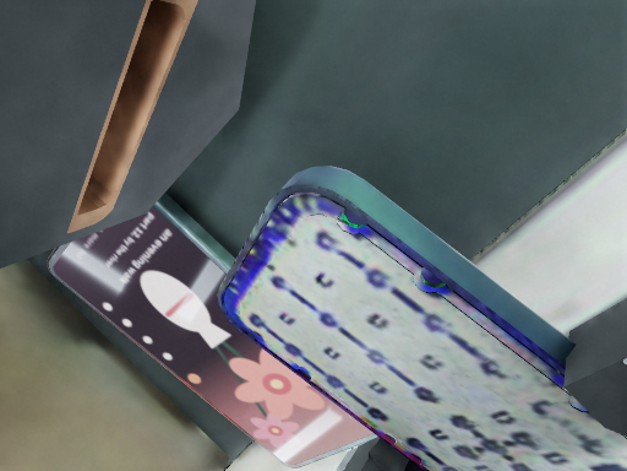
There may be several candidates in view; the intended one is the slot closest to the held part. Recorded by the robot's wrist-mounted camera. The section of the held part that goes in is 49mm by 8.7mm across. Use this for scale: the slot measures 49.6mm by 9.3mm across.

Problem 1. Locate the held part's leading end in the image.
(250, 239)
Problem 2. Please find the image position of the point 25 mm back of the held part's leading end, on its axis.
(357, 319)
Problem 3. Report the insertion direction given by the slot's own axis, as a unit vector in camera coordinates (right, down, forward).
[-0.74, -0.67, 0.09]
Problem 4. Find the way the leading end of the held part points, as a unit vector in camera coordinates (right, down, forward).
[-0.80, -0.60, -0.02]
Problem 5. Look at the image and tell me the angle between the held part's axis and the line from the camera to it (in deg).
84
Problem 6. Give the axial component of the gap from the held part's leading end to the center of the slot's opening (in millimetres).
34
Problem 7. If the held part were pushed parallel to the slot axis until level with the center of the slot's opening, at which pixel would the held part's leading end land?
(121, 119)
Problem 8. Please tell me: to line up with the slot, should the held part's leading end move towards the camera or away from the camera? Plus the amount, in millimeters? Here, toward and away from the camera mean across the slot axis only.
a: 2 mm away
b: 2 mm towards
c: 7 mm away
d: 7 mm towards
a
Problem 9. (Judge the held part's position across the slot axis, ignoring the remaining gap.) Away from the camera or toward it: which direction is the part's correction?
Away from the camera.
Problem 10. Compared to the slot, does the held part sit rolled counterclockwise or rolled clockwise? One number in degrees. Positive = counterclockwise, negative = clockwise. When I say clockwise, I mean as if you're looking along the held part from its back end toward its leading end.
+15
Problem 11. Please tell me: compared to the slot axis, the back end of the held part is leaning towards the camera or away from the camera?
away
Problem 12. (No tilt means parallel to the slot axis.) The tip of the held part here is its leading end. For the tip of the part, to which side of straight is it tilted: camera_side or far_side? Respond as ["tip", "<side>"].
["tip", "camera_side"]
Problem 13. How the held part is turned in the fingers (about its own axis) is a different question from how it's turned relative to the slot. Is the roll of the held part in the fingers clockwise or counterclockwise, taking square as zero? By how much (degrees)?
9 deg counterclockwise
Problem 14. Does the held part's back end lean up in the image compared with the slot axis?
yes
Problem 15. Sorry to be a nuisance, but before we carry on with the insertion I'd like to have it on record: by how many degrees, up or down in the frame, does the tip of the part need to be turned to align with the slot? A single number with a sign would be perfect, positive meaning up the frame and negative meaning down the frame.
+6°
